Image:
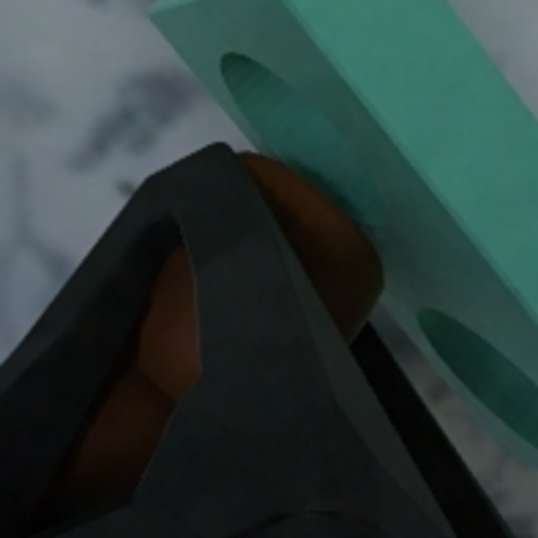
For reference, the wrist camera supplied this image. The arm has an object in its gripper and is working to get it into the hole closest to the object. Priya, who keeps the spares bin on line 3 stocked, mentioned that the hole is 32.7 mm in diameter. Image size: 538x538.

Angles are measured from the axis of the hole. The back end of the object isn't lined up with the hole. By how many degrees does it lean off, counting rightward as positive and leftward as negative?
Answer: +5.3°

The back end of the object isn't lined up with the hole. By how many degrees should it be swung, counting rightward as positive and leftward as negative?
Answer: -5.3°

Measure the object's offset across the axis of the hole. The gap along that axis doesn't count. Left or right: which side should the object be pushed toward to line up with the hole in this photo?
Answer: left

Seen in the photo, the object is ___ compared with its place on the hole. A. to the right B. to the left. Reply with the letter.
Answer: A

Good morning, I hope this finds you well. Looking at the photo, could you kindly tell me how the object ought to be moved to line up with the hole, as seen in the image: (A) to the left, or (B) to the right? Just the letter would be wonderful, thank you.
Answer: A

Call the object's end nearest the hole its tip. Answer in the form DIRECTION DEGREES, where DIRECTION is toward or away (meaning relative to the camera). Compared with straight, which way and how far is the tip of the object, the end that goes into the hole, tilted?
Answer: away 3.2

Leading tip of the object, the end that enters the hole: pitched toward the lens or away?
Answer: Away

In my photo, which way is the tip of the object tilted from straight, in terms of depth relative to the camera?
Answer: Away from the camera

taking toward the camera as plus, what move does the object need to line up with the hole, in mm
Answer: +12.5 mm

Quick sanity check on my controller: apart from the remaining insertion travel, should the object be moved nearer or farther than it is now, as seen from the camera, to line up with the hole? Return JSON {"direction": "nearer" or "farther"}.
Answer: {"direction": "nearer"}

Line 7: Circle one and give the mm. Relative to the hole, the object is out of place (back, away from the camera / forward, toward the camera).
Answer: Back, away from the camera, 12.5 mm
